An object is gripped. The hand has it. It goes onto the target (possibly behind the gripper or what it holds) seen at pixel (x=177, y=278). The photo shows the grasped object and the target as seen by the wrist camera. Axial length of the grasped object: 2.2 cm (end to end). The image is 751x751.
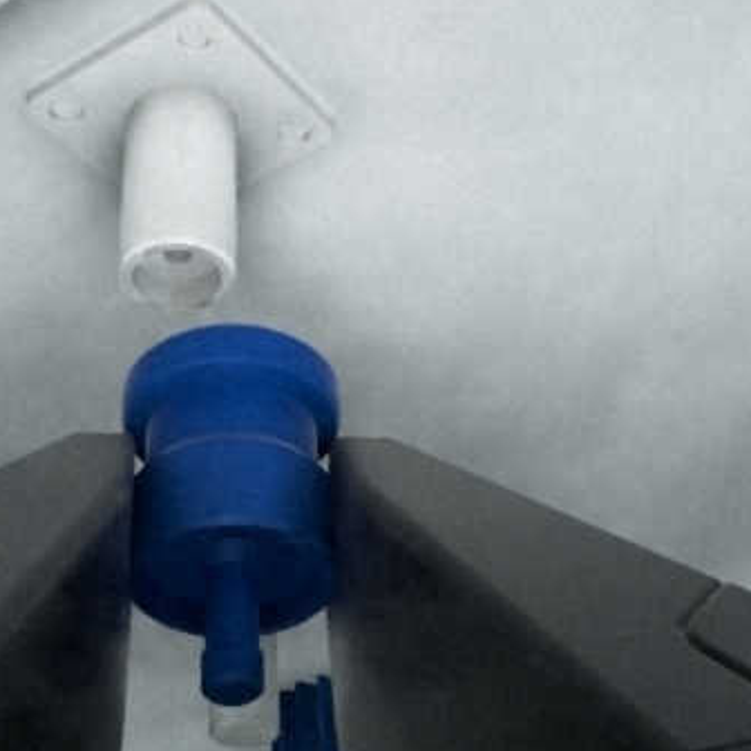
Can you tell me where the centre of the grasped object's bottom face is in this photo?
[231, 391]
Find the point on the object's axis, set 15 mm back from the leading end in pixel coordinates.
[232, 584]
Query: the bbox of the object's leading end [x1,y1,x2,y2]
[124, 319, 338, 456]
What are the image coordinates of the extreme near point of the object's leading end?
[233, 319]
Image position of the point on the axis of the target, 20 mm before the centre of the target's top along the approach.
[170, 536]
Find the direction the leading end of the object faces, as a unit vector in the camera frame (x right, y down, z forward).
[-0.02, -0.69, 0.72]
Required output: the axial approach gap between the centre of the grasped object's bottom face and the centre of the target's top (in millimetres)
7.7
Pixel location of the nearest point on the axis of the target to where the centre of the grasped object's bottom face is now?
[174, 370]
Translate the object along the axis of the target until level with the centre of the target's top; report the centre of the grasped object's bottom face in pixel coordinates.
[231, 300]
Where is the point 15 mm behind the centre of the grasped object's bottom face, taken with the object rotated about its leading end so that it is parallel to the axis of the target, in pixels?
[232, 595]
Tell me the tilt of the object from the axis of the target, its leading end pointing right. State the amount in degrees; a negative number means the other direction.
0.1
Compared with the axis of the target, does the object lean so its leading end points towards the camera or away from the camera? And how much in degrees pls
5.1° away
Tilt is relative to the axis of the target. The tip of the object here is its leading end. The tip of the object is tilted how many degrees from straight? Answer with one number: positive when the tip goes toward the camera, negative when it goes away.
-5.1°
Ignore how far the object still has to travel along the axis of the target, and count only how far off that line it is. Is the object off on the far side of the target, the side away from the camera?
Yes
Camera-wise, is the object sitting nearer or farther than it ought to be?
farther
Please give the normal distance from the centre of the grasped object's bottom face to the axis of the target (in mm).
4.5
